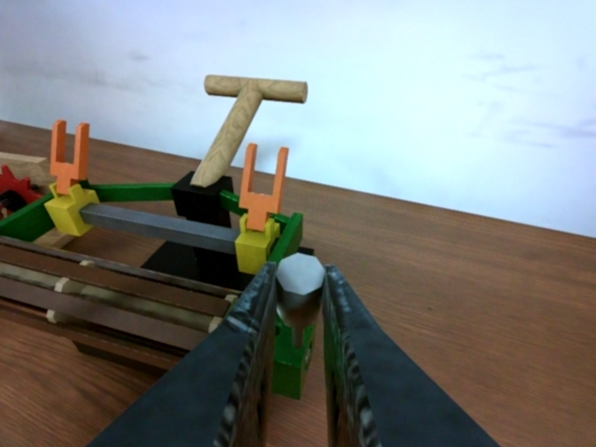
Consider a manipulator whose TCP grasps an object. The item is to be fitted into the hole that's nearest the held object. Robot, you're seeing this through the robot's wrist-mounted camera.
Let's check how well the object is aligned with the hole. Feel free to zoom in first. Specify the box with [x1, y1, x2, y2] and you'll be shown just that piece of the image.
[260, 270, 400, 410]
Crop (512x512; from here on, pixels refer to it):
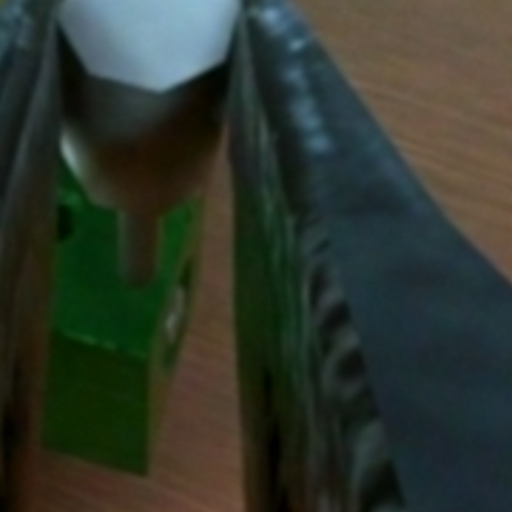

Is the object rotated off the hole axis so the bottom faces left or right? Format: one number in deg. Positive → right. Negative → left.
0

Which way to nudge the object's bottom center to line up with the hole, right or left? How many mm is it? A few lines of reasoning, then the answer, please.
Bottom at (137, 284), hole at (53, 216)
Gap along the axis ≈ 1.5 mm
Pushed straight in, it lands at (137, 292)
Its miss has a component of 82.7 px right
Scale that way ≈ 8.5 px/mm
Offset = 82.7 / 8.5 = 9.7 mm
Final answer: Left, 9.7 mm

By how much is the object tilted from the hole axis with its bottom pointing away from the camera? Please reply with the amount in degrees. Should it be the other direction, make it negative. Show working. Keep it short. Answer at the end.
If it were straight, the object would be seen about 33° from end-on
It's seen about 22° from end-on
Its upper end leans 33 - 22 = 11° toward the camera, so its bottom points away from the camera
Final answer: 11

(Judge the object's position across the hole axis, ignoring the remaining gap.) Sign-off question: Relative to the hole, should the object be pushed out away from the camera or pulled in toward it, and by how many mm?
Out away from the camera, 10.6 mm
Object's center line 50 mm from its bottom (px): (147, 37)
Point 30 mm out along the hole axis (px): (43, 42)
